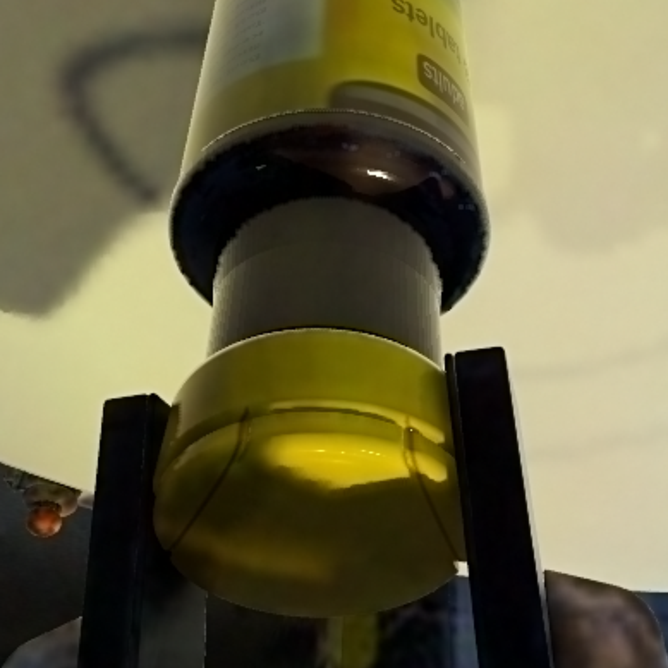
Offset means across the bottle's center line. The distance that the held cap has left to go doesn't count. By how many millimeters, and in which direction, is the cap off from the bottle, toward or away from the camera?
2.1 mm away from the camera

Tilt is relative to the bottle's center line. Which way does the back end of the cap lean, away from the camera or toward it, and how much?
Toward the camera, 7 degrees.

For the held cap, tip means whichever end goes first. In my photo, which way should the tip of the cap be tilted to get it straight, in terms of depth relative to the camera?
Toward the camera
